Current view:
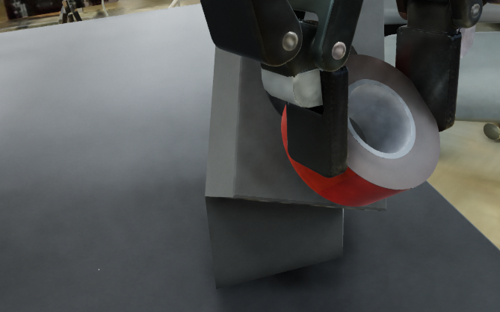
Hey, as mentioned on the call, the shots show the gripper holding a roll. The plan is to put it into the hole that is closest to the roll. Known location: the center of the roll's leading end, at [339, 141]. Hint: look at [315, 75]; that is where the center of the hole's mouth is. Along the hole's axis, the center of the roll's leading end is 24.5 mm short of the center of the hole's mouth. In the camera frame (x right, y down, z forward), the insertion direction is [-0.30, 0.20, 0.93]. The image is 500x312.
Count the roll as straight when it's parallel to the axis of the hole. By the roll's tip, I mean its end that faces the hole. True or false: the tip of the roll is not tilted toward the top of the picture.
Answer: True
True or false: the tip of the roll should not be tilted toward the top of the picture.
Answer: False
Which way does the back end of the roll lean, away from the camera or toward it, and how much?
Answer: Away from the camera, 6 degrees.
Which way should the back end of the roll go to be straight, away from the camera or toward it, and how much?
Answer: Toward the camera, 6 degrees.
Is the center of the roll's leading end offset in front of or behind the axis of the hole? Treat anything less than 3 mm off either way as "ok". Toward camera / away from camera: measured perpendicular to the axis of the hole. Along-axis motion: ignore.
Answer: in front
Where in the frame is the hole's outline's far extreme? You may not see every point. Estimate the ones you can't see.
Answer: [361, 64]
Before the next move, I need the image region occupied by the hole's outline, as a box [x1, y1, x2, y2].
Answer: [262, 20, 364, 133]
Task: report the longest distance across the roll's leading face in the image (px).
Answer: 136
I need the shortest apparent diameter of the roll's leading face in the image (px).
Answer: 100
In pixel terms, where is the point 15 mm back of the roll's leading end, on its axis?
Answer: [363, 127]
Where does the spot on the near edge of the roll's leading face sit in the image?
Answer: [286, 155]
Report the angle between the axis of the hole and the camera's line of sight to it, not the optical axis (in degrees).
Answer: 34
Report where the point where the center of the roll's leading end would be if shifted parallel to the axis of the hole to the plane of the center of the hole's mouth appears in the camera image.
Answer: [306, 146]
